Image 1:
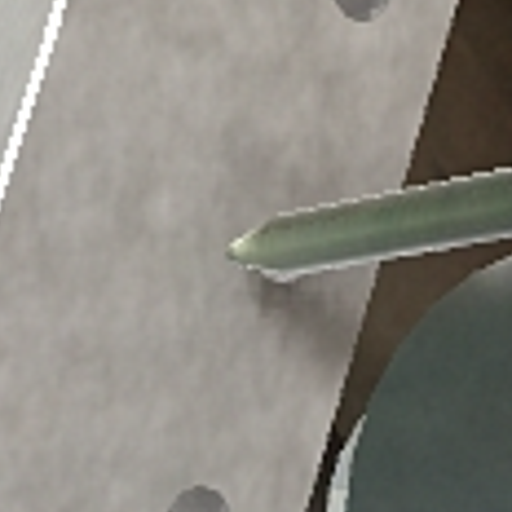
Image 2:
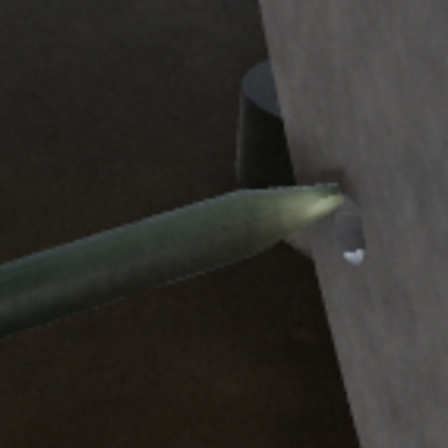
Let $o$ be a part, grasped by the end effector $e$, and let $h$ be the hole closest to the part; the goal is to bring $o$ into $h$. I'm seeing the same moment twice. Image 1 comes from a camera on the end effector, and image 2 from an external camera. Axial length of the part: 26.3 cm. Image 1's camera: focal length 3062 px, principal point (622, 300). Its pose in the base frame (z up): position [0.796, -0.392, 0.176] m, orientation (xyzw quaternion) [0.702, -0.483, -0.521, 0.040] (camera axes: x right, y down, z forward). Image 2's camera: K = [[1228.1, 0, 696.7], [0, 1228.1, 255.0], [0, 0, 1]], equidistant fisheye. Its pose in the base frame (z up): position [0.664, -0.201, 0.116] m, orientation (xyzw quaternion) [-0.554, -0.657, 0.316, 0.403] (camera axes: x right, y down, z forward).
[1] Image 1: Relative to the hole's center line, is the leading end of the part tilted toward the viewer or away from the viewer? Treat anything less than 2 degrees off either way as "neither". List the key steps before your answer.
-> If it were straight, the part would be seen about 24° from end-on
It's seen about 34° from end-on
Its back end leans 34 - 24 = 10° away from the viewer, so its leading end points toward the viewer
Final answer: toward
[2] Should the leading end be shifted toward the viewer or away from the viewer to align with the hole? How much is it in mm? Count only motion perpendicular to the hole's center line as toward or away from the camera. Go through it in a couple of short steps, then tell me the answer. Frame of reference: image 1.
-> Image 1: leading end at (234, 254), hole at (282, 249)
Image 2: leading end at (339, 195), hole at (349, 229)
Let g be the gap along the axis, d the offset away from image 1's camera, and s the offset downward in image 1
s ≈ -0.4 mm
In image 1 it looks -4.6 mm out along the axis: 0.42 g + 0.91 d = -4.6
In image 2 it looks 0.3 mm out along the axis: 0.91 g + 0.34 d + 0.23 s = 0.3
Solving: g = 2.8 mm, d = -6.3 mm
Final answer: 6.3 mm away
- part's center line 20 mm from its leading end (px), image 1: (353, 232)
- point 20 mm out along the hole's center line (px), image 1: (370, 231)
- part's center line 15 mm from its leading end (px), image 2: (180, 243)
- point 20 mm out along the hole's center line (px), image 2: (149, 273)
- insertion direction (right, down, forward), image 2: [0.75, -0.20, 0.64]
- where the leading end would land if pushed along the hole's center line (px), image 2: (366, 189)
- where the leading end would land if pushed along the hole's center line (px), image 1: (223, 256)
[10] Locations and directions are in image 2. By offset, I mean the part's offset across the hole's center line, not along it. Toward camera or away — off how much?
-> 5.4 mm toward the camera.
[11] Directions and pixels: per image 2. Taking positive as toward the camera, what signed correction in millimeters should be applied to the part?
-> -5.4 mm
